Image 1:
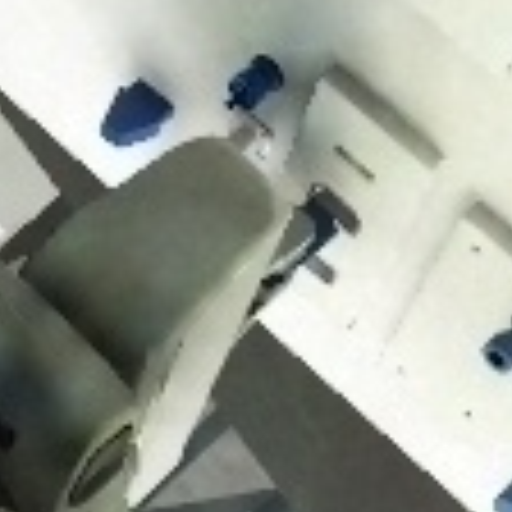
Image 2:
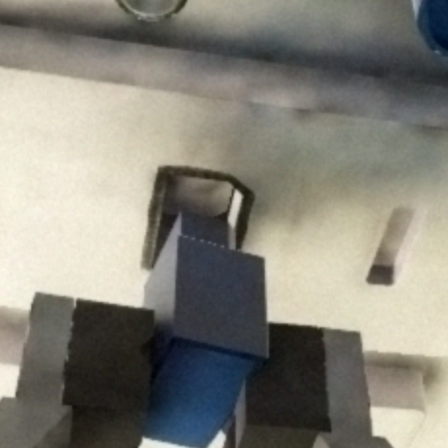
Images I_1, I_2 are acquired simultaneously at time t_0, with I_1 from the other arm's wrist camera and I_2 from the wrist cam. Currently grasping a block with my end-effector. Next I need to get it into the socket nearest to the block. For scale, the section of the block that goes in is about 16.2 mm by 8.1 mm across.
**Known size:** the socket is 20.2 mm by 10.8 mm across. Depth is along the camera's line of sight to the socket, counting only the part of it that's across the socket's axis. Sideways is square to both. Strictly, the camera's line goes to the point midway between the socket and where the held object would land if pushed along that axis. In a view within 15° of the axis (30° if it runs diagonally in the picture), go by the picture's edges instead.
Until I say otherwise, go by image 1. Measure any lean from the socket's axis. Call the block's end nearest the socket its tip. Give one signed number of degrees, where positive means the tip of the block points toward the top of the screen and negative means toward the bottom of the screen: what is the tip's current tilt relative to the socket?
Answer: -3

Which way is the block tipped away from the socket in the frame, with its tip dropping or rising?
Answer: dropping

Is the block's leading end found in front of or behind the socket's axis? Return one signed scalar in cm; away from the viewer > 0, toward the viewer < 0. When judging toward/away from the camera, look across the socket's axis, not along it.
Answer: 0.1

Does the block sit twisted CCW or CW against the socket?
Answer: It sits twisted 12° CW.

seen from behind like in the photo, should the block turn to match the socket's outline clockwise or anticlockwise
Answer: anticlockwise
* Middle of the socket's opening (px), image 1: (335, 208)
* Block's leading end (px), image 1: (322, 218)
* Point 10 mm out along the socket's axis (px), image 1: (316, 224)
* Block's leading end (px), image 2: (190, 256)
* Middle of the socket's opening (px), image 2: (196, 228)
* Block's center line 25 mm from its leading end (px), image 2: (185, 403)
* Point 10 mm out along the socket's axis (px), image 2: (193, 282)
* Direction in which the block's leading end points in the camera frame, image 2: [0.02, -0.56, 0.83]
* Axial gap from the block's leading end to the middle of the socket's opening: 0.6 cm
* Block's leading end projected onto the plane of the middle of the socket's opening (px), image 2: (192, 225)
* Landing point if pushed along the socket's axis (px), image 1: (333, 208)

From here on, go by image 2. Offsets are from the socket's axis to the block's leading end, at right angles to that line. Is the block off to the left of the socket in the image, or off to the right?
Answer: It's off to the left.

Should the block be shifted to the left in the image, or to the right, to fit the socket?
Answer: It should be shifted to the right.

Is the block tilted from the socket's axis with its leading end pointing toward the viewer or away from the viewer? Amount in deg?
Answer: Away, 3°

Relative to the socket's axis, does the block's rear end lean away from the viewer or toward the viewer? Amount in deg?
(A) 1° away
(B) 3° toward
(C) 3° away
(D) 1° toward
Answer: B
